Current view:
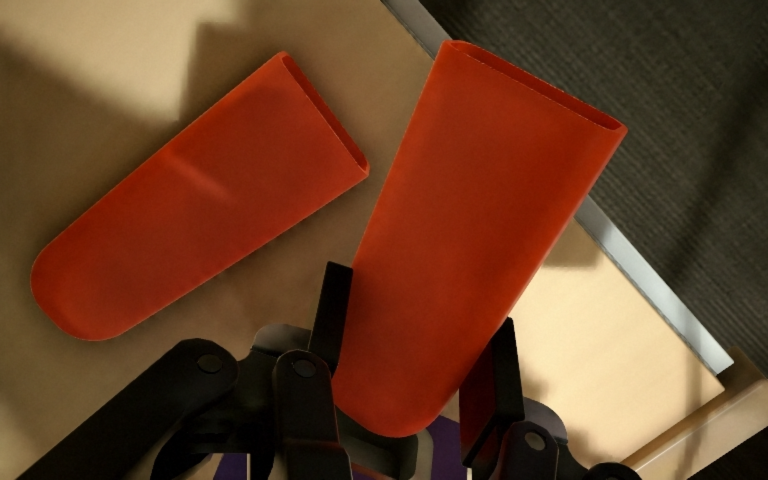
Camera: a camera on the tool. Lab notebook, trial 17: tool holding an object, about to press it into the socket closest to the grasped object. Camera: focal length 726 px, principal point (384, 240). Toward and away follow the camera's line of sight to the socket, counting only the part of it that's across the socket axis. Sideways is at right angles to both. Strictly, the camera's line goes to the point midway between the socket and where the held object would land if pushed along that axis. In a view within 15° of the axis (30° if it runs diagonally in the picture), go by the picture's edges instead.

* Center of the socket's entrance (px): (353, 431)
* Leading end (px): (365, 410)
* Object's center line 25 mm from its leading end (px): (399, 344)
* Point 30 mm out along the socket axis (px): (395, 359)
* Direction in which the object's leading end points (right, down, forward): [-0.39, 0.82, 0.42]
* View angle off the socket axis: 44°
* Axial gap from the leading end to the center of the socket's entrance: 1.4 mm
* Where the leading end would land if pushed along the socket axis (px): (363, 413)

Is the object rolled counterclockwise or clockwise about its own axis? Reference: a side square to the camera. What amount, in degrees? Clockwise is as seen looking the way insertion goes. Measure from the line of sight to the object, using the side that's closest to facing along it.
12° clockwise

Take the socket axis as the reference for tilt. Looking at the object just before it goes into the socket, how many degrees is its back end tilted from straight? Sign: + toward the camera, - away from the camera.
-7°

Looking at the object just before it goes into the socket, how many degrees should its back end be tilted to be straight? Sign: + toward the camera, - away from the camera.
+7°

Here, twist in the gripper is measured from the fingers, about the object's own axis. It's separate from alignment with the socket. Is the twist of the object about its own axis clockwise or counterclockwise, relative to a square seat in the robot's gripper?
Clockwise

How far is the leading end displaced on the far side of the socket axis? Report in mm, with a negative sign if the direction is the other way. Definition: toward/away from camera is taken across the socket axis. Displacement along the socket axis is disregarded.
+8.0

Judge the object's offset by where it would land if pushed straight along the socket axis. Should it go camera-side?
Yes.

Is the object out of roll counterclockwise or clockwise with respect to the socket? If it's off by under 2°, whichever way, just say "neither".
Clockwise
